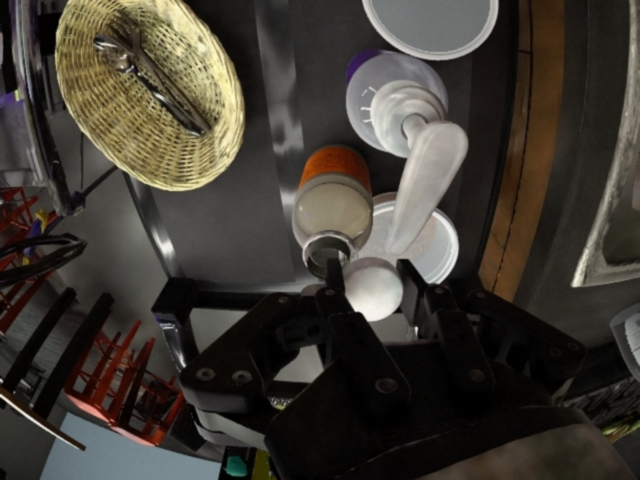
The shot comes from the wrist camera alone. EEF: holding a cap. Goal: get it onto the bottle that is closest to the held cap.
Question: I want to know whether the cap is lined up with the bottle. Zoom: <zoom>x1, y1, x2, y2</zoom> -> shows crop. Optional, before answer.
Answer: <zoom>280, 160, 490, 370</zoom>
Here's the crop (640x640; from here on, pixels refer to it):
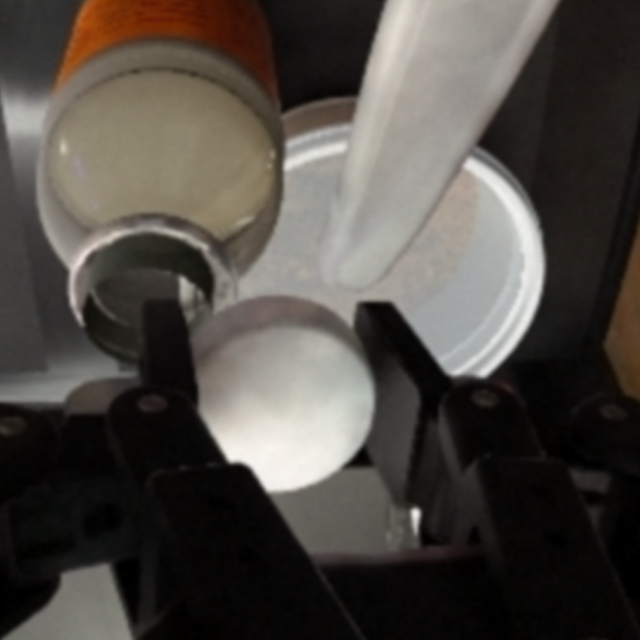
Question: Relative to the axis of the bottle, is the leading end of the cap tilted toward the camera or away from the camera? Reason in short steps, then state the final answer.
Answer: Leading end at (271, 384)
10 mm back along its center line: (278, 416)
If it were straight, that would be at (273, 426)
The difference has a component of 8.9 px toward the camera
At about 4.08 px/mm, that's 8.9 / 4.08 = 2.2 mm
Its tail end leans asin(2.2 / 10) = 13° that way, so its leading end points away from the camera
So: away
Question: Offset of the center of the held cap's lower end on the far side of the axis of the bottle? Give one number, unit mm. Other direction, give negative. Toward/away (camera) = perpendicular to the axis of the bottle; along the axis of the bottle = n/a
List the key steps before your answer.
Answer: Leading end at (271, 384), bottle at (153, 297)
Gap along the axis ≈ 30.6 mm
Pushed straight on, it lands at (265, 276)
Its miss has a component of 22.7 px toward the camera
Scale that way ≈ 3.84 px/mm
Offset = 22.7 / 3.84 = 5.9 mm
So: -5.9
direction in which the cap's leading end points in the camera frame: [0.02, -0.40, 0.92]
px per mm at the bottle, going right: 4.9
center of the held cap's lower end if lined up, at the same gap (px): (143, 405)
